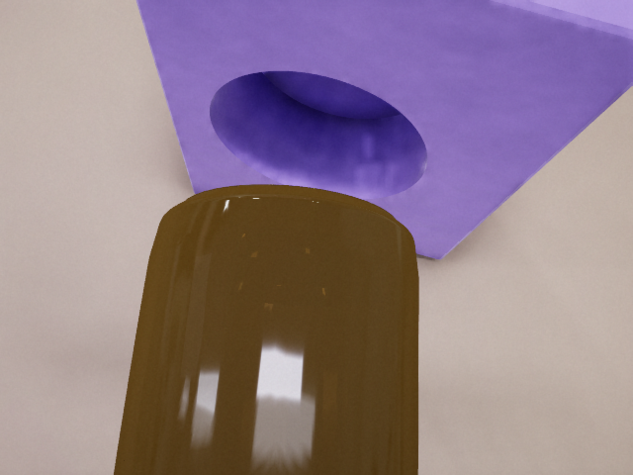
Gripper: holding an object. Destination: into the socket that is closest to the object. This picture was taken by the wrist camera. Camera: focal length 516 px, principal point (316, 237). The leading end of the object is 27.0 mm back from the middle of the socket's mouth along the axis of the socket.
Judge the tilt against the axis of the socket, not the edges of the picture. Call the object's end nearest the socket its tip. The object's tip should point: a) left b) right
b
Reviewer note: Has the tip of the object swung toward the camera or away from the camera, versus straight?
The tip has swung 3° toward the camera.
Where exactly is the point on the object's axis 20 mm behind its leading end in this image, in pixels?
(281, 321)
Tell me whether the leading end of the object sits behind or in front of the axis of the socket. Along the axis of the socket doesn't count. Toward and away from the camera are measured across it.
In front
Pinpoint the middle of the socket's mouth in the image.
(316, 146)
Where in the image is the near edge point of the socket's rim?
(336, 79)
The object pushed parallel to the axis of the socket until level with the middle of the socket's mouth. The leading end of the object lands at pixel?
(320, 119)
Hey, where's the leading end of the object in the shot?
(289, 225)
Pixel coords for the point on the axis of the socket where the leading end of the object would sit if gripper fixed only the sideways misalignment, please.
(288, 244)
